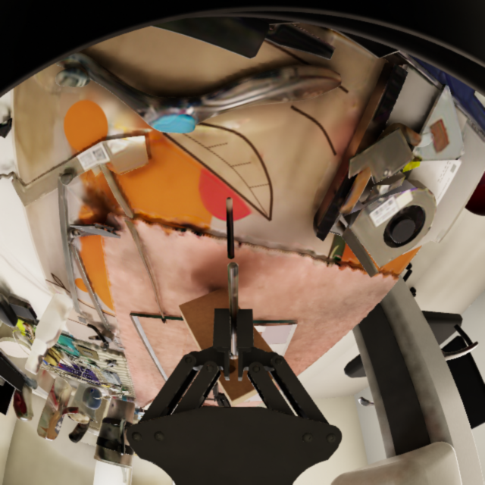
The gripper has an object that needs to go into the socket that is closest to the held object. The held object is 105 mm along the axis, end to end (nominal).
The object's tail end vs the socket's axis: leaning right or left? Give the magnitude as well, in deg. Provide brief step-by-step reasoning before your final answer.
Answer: Leading end at (234,354)
50 mm back along its center line: (232,305)
If it were straight, that would be at (232,307)
The difference has a component of 0.4 px right
At about 2.11 px/mm, that's 0.4 / 2.11 = 0.2 mm
Its tail end leans asin(0.2 / 50) = 0° that way
Answer: 0°

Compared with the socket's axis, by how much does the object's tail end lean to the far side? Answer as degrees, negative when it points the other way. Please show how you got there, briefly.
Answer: Leading end at (234,354)
50 mm back along its center line: (232,305)
If it were straight, that would be at (232,307)
The difference has a component of 2.3 px to the far side
At about 1.66 px/mm, that's 2.3 / 1.66 = 1.4 mm
Its tail end leans asin(1.4 / 50) = 2° that way, so its leading end points to the near side
Answer: 2

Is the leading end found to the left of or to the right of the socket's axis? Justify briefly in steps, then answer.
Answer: Leading end at (234,354), socket at (227,365)
Gap along the axis ≈ 27.5 mm
Pushed straight in, it lands at (234,370)
Its miss has a component of 6.8 px right
Scale that way ≈ 1.38 px/mm
Offset = 6.8 / 1.38 = 4.9 mm
Answer: right

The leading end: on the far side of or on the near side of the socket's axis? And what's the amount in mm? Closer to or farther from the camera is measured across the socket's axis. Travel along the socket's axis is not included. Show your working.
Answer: Leading end at (234,354), socket at (227,365)
Gap along the axis ≈ 27.5 mm
Pushed straight in, it lands at (234,370)
Its miss has a component of 4.6 px to the near side
Scale that way ≈ 1.21 px/mm
Offset = 4.6 / 1.21 = 3.8 mm
Answer: 3.8 mm to the near side
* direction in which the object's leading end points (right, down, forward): [-0.01, 0.81, 0.59]
